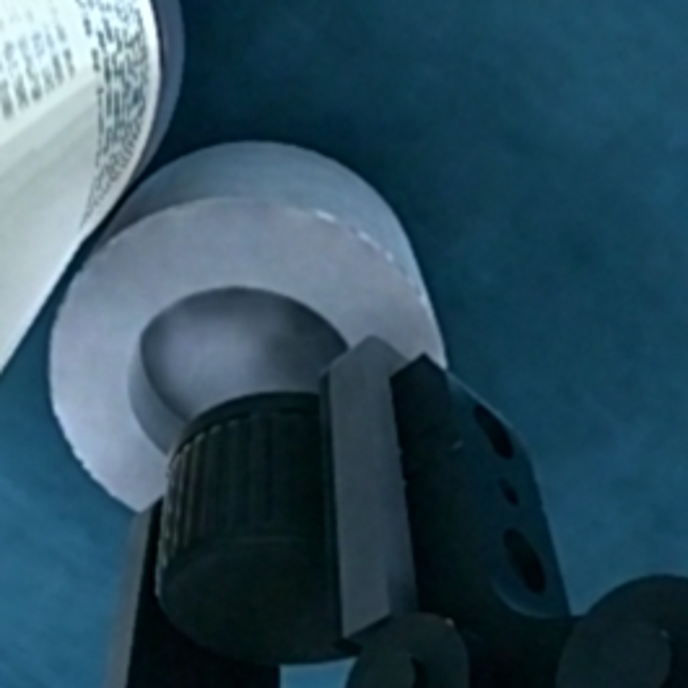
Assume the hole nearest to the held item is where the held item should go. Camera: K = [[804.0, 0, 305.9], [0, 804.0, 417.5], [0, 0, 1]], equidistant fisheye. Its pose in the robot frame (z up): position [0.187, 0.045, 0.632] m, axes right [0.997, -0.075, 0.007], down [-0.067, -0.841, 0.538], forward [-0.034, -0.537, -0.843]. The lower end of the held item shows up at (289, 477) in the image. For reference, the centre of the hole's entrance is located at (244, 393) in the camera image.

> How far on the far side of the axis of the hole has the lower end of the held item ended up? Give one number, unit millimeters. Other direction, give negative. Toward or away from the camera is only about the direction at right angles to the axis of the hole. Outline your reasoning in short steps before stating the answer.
Leading end at (289, 477), hole at (244, 393)
Gap along the axis ≈ 12.6 mm
Pushed straight in, it lands at (290, 422)
Its miss has a component of 26.2 px further from the camera
Scale that way ≈ 6.17 px/mm
Offset = 26.2 / 6.17 = 4.2 mm
=> 4.2
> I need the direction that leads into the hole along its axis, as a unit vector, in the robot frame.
[0.00, 0.00, -1.00]
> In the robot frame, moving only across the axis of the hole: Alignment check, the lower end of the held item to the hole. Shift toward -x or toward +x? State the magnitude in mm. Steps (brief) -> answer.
Move to the right ≈ -6.6 mm, along [0.99, -0.15, 0.00]
Move further from the camera ≈ -4.2 mm, along [-0.15, -0.99, 0.00]
x: -6.6 × 0.99 + -4.2 × -0.15 = -5.9 mm
=> -x, 5.9 mm
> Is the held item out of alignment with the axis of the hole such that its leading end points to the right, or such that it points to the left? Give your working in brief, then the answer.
Leading end at (289, 477)
10 mm back along its center line: (289, 540)
If it were straight, that would be at (288, 528)
The difference has a component of 2.5 px to the right
At about 8.54 px/mm, that's 2.5 / 8.54 = 0.3 mm
Its rear end leans asin(0.3 / 10) = 2° that way, so its leading end points to the left
=> Left
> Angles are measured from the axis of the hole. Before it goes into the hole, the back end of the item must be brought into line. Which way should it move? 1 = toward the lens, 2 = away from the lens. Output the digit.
1
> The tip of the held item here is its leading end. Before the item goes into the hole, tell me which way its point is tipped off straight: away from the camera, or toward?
Toward
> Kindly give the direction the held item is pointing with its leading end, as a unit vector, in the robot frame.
[0.00, 0.21, -0.98]
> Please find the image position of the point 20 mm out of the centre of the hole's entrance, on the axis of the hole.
(234, 482)
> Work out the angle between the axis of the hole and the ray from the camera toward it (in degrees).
31°
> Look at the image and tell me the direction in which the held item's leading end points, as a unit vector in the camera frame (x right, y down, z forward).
[-0.02, -0.70, 0.71]
